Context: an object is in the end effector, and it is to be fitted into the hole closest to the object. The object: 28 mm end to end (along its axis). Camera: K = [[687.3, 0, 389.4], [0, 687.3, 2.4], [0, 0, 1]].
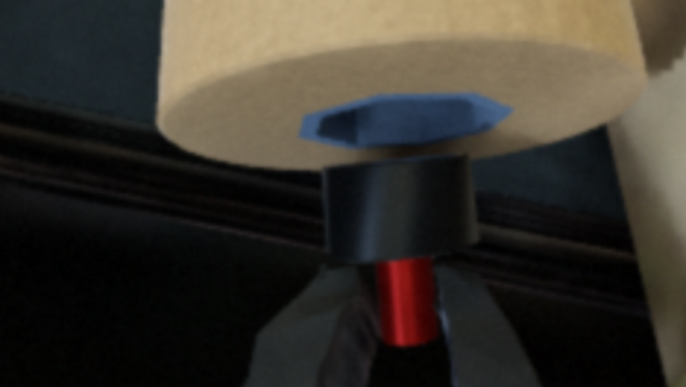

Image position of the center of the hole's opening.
(404, 124)
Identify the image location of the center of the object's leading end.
(394, 160)
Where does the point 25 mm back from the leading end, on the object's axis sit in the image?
(408, 316)
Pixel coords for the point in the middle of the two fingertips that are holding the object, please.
(406, 276)
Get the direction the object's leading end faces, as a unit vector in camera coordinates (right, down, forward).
[-0.09, -0.98, 0.20]
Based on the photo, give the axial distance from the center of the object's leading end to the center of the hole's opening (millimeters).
4.3 mm
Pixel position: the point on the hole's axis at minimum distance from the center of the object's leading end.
(406, 150)
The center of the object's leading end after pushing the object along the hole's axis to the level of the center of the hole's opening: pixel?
(392, 135)
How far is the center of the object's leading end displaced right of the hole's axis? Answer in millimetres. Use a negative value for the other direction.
-2.2
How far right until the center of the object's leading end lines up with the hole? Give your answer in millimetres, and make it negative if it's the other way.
2.2
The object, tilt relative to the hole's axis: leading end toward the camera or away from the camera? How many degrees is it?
Toward, 12.4°
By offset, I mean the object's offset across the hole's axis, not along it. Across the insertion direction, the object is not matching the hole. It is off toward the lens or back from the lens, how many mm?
Back from the lens, 7.3 mm.
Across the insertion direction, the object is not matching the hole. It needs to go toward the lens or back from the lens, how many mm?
Toward the lens, 7.3 mm.
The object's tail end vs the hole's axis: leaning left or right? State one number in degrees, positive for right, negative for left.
0.5
